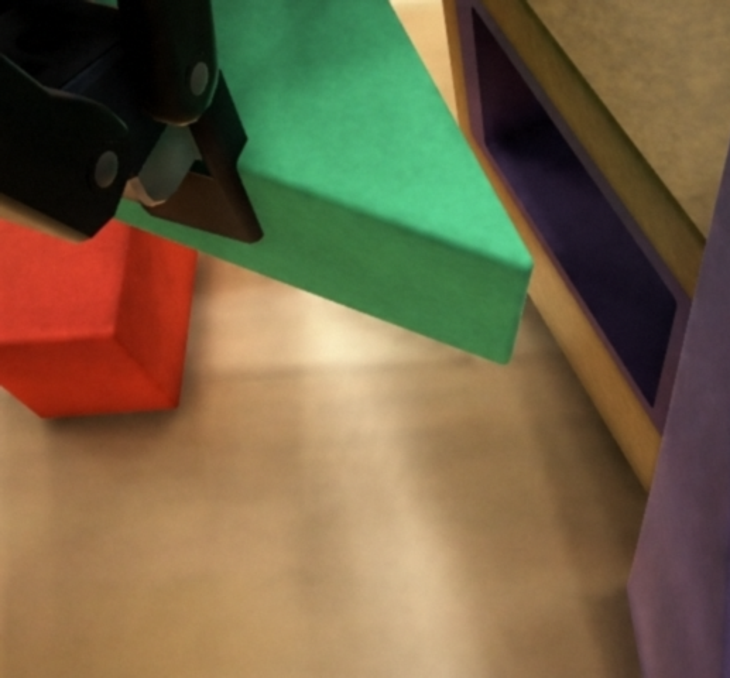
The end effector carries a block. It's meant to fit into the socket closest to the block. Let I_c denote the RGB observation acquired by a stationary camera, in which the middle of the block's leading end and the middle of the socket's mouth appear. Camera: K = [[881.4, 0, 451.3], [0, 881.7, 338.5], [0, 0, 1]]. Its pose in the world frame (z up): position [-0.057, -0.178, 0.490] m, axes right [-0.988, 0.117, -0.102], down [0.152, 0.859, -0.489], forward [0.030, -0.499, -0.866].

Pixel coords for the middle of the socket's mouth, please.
(561, 205)
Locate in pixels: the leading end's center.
(427, 137)
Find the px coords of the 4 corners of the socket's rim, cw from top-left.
(470, 3), (678, 299), (652, 410), (484, 144)
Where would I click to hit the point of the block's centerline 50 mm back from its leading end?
(142, 244)
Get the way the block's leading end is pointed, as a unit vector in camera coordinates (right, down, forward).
[0.91, -0.38, 0.18]
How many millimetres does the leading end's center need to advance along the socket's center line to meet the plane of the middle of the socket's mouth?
22.2 mm
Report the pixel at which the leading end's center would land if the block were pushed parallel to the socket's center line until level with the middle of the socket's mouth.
(544, 89)
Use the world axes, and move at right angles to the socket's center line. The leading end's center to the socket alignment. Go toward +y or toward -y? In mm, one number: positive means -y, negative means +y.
-6.2
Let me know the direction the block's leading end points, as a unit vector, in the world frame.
[-0.95, -0.31, -0.06]
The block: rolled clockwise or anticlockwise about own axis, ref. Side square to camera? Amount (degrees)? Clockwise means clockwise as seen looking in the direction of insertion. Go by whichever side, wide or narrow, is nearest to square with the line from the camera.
Anticlockwise, 33°
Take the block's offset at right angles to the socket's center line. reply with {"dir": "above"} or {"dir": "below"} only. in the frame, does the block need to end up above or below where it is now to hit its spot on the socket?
{"dir": "below"}
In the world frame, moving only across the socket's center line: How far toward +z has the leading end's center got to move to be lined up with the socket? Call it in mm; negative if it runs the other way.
-25.1
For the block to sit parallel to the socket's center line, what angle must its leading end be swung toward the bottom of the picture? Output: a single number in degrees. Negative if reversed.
-1
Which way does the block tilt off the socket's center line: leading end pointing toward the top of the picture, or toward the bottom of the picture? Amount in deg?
Down, 1°
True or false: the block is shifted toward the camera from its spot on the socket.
True
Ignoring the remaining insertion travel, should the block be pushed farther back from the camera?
Yes.
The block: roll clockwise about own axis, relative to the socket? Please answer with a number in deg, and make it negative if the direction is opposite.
9
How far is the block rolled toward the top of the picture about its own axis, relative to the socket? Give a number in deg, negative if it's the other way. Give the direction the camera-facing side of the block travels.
-9
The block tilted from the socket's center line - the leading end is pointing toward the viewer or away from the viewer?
Away
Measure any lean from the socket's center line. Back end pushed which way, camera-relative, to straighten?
Away from the camera.
